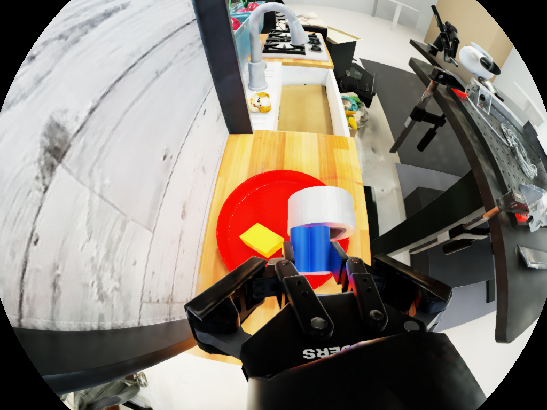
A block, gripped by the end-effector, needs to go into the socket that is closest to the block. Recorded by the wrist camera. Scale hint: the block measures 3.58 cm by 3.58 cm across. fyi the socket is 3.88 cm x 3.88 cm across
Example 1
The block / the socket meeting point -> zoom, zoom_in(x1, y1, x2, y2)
zoom_in(230, 160, 380, 310)
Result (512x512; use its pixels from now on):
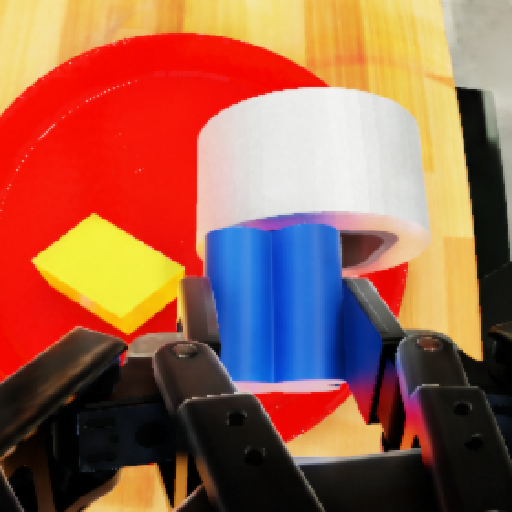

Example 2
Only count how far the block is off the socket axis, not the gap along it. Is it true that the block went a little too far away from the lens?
No

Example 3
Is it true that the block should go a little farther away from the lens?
Yes

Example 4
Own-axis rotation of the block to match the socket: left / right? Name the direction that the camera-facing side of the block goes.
right

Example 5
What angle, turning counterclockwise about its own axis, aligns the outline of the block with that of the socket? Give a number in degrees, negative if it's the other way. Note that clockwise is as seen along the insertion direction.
-11

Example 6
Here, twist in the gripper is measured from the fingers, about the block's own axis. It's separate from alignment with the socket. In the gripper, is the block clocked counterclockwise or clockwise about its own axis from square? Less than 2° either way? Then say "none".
counterclockwise

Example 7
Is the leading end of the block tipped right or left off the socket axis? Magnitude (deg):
0°

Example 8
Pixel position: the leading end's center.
(272, 245)

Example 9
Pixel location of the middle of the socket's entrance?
(314, 252)

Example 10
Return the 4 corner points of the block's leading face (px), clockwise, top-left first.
(199, 227), (342, 221), (334, 260), (215, 264)

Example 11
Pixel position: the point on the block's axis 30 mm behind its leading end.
(274, 354)

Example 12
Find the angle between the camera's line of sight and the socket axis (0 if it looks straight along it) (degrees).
74°

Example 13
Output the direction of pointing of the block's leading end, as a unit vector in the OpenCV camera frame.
[0.04, -0.91, 0.42]

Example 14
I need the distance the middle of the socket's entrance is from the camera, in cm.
21.3 cm

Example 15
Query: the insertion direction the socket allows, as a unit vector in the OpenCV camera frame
[0.04, -0.91, 0.41]

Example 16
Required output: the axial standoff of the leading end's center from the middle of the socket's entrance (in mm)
4.8 mm

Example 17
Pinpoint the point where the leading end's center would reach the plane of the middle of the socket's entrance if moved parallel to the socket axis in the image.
(272, 228)

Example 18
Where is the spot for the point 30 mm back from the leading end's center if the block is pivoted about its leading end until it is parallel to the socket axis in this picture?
(273, 354)
